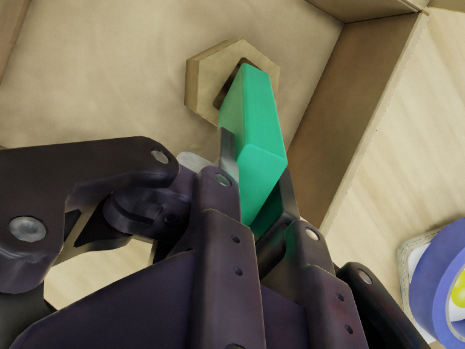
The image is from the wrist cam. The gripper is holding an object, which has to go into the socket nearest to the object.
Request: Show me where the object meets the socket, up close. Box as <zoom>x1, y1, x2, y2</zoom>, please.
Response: <zoom>200, 20, 440, 260</zoom>
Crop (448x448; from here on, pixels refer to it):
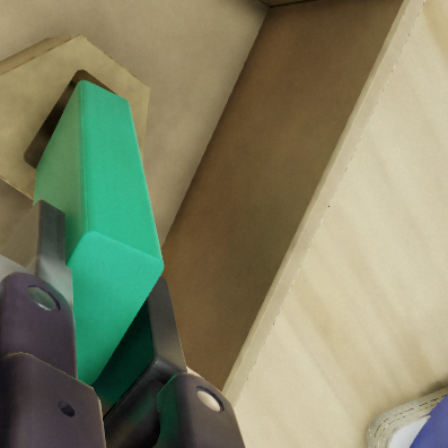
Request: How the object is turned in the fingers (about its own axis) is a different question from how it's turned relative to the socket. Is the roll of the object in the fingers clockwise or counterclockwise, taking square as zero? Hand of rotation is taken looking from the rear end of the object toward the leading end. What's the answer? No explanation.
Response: Counterclockwise
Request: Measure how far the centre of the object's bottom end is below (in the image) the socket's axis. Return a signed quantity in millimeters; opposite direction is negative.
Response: 1.6
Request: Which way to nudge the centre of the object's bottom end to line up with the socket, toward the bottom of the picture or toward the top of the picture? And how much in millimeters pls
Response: 1.6 mm up
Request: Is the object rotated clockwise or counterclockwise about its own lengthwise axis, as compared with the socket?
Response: Counterclockwise
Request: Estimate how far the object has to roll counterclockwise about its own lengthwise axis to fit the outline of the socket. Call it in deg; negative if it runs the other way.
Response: -11.4
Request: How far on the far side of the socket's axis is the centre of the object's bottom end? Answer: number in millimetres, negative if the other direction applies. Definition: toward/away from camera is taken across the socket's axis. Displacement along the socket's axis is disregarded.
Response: 1.2
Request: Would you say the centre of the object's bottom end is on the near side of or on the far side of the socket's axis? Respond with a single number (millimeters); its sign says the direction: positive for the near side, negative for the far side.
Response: -1.2
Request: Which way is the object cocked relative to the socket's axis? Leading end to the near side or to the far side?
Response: Far side
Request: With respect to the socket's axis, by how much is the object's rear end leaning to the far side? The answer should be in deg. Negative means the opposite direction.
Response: -12.7
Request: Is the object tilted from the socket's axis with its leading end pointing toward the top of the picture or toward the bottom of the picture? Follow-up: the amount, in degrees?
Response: 18.2 deg up
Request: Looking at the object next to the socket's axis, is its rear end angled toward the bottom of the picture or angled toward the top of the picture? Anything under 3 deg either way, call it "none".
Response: Down
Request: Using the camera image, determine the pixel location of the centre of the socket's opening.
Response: [73, 129]
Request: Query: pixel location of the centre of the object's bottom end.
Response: [82, 137]
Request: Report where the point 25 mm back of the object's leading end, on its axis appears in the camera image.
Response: [83, 172]
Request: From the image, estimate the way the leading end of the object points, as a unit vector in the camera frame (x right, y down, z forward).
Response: [0.01, -0.50, 0.87]
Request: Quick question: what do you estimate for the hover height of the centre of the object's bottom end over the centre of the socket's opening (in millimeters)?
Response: 5.8
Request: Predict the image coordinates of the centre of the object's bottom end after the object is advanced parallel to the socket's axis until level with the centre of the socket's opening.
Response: [75, 135]
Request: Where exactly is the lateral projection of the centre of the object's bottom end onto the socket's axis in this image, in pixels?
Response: [79, 130]
